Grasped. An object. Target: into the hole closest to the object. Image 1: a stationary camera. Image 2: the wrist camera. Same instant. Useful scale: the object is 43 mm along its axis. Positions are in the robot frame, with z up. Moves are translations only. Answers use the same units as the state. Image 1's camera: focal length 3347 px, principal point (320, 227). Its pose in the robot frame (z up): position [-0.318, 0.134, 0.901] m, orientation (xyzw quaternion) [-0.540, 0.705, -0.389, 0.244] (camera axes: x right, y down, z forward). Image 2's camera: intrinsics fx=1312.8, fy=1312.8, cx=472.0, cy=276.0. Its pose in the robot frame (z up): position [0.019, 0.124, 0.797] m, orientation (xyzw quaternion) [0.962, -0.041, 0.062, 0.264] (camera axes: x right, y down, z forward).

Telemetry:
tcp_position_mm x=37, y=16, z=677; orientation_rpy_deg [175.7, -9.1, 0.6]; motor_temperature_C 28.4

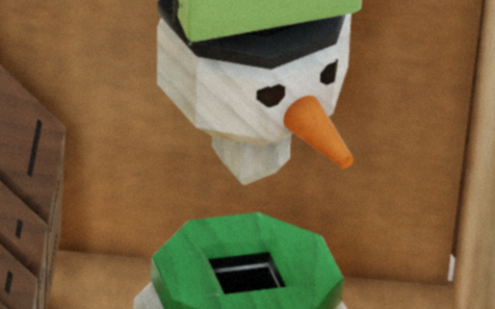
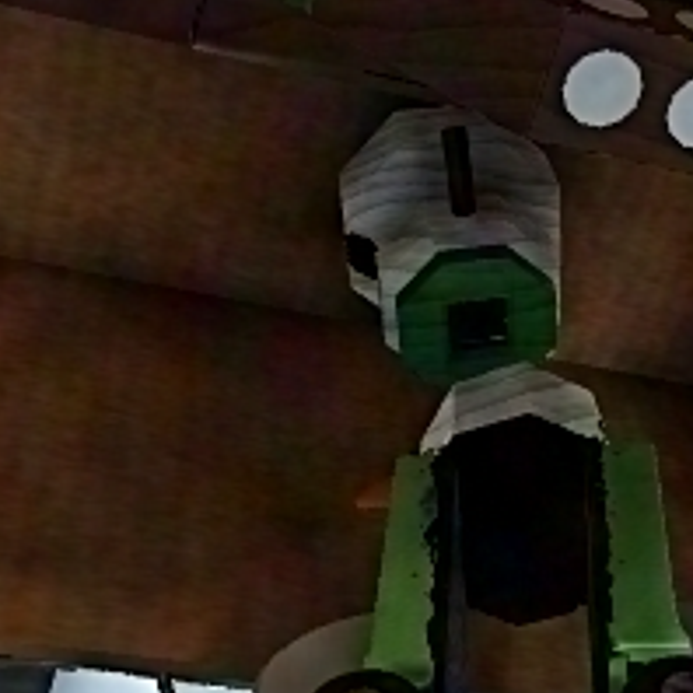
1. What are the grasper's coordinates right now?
x=37, y=16, z=677
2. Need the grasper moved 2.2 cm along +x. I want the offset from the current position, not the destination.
x=22, y=0, z=0
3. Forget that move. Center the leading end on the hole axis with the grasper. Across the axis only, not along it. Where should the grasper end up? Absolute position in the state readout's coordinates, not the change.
x=34, y=16, z=677
